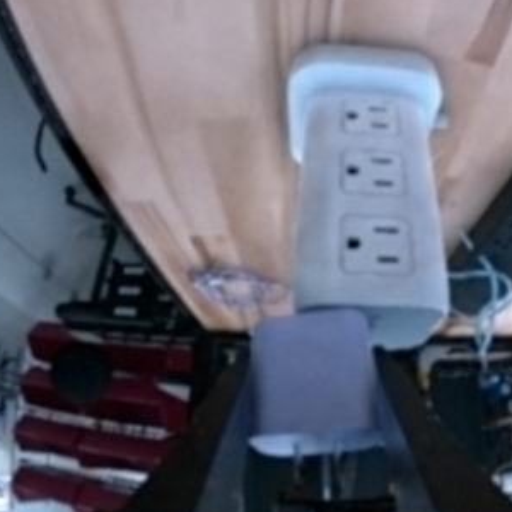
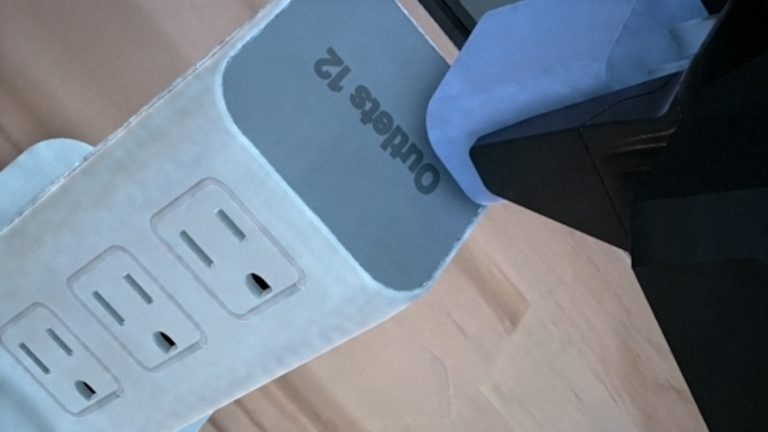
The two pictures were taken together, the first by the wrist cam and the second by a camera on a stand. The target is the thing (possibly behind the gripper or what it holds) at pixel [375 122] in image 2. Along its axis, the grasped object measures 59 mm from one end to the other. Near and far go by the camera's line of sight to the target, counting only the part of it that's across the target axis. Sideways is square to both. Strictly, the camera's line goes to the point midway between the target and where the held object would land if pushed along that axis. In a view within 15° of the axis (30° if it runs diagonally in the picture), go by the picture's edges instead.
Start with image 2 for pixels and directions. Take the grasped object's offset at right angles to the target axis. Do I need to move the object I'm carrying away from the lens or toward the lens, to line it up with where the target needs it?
I need to move it toward the lens.
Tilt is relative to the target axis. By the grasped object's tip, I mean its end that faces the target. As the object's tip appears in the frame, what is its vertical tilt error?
Tip tilted up
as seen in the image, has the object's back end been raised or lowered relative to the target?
it's been lowered.
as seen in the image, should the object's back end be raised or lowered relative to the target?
it should be raised.
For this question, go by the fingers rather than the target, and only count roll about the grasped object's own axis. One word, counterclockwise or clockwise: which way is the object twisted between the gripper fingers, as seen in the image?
counterclockwise
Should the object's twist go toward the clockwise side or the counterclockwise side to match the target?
clockwise
